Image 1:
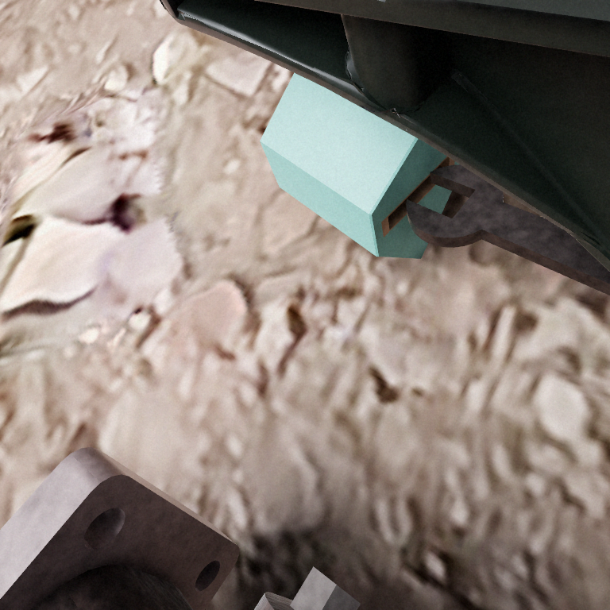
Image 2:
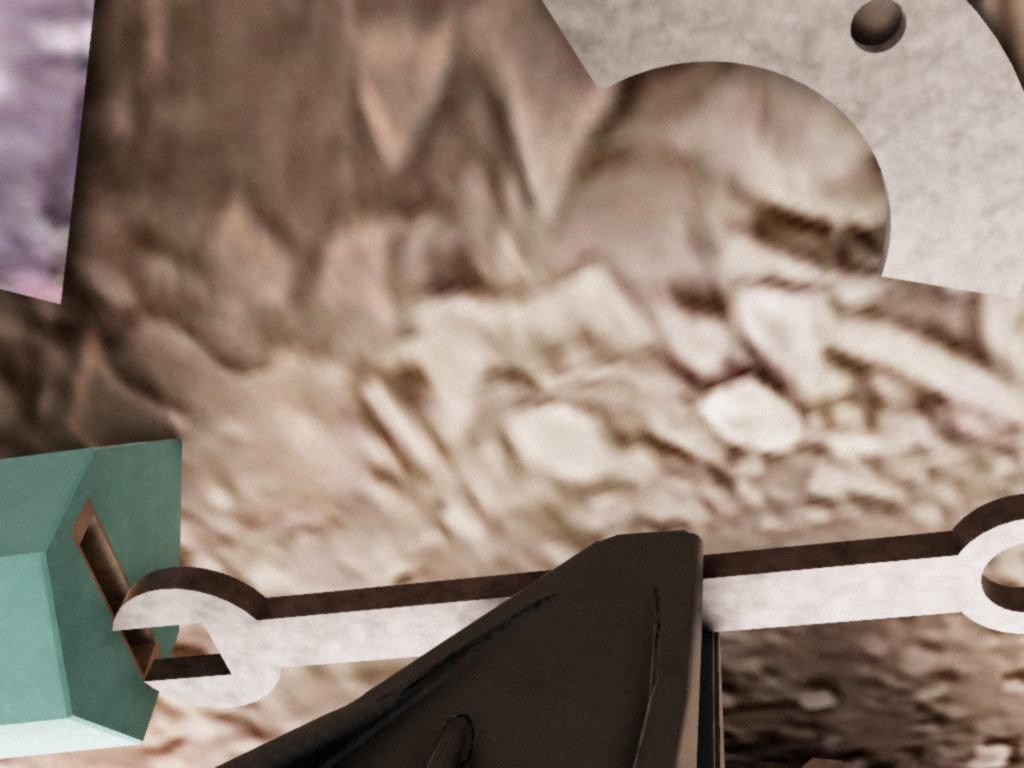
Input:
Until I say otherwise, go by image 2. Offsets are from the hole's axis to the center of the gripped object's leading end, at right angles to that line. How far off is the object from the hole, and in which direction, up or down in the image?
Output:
7 mm down
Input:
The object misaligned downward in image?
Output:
Yes
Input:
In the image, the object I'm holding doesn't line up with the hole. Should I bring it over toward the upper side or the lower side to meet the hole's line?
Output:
upper
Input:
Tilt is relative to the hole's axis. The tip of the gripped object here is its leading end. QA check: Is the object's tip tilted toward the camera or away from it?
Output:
The tip is tilted 8° away from the camera.
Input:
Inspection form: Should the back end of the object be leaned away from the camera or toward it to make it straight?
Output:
The back end should be leaned 8° away from the camera.
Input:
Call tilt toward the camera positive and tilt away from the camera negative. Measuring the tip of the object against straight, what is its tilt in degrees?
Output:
-8°
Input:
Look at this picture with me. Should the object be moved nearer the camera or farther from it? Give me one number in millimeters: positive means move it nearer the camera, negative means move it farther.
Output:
-3 mm
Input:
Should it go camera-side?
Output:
No.
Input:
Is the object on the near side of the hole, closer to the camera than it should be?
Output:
Yes
